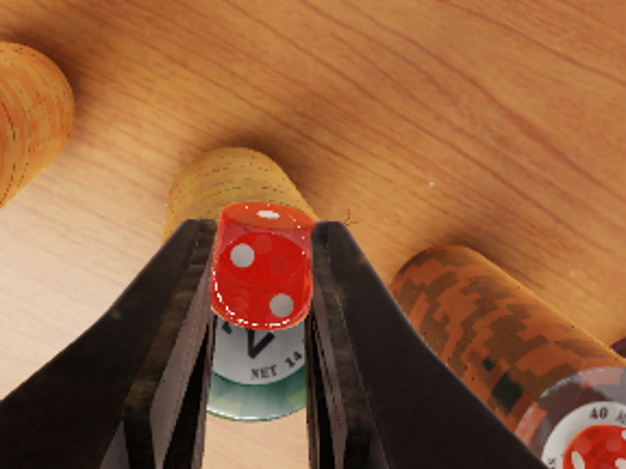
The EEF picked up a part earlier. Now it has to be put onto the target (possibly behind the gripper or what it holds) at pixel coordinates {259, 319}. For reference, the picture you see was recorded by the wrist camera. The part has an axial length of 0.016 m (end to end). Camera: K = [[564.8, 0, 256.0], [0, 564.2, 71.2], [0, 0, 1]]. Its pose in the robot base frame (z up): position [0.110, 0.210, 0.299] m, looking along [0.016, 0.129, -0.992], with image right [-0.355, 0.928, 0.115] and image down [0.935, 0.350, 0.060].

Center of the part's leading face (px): (262, 244)
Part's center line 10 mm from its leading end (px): (262, 265)
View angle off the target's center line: 28 degrees
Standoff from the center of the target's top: 2.6 mm
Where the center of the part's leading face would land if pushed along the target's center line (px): (261, 239)
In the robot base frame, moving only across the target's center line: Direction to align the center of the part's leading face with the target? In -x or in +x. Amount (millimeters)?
14.4 mm +x
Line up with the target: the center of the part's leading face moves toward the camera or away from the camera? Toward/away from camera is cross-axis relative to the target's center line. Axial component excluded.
Away
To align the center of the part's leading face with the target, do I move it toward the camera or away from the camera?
Away
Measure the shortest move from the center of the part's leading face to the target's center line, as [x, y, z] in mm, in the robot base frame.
[14.4, 5.1, 0.0]
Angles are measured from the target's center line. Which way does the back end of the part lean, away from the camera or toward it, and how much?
Toward the camera, 3 degrees.
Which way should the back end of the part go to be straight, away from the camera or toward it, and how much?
Away from the camera, 3 degrees.
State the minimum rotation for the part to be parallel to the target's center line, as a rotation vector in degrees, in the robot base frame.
[-7, -2, 0]
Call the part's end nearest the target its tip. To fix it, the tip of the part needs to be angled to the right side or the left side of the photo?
It needs to be angled to the left side.
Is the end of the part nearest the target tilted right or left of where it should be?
right
